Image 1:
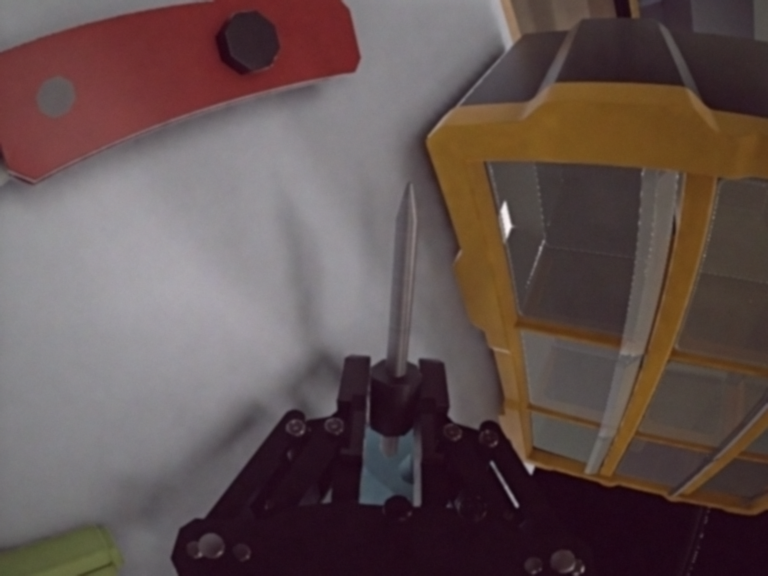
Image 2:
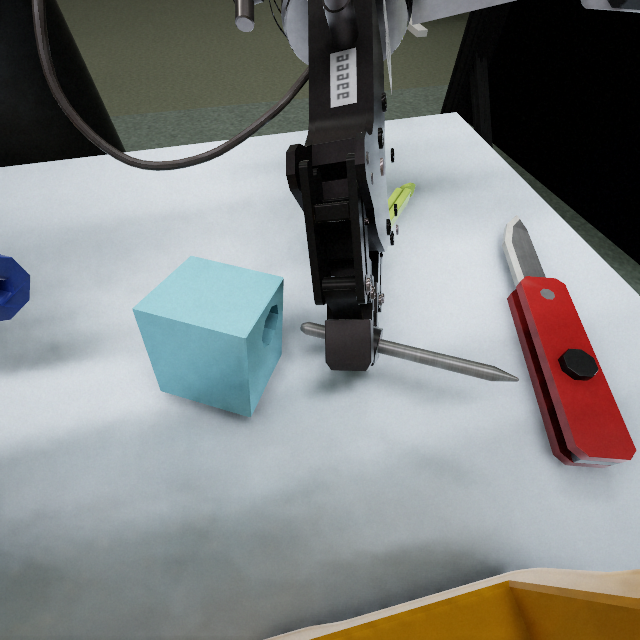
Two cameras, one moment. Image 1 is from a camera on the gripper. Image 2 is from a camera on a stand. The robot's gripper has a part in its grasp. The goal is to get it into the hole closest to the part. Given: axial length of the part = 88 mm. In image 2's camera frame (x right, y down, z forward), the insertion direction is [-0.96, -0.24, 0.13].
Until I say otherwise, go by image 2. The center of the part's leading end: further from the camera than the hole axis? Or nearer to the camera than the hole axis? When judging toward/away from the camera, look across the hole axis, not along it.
Further
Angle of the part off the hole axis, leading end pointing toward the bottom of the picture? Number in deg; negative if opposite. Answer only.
0
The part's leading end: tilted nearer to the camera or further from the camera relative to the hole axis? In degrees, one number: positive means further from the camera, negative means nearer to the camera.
8
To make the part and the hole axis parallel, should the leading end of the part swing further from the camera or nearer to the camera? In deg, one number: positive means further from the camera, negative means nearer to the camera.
-8
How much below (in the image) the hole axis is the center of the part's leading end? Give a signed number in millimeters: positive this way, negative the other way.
-2.9
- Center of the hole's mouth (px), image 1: (424, 468)
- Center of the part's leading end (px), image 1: (388, 454)
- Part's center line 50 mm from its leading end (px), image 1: (399, 324)
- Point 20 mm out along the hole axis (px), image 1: (423, 428)
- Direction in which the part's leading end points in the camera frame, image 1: [-0.05, 0.93, 0.37]
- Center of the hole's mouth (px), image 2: (270, 326)
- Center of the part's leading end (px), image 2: (301, 326)
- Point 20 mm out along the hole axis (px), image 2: (317, 337)
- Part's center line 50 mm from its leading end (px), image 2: (415, 354)
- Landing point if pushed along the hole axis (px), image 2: (279, 321)
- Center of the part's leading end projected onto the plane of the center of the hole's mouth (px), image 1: (390, 474)
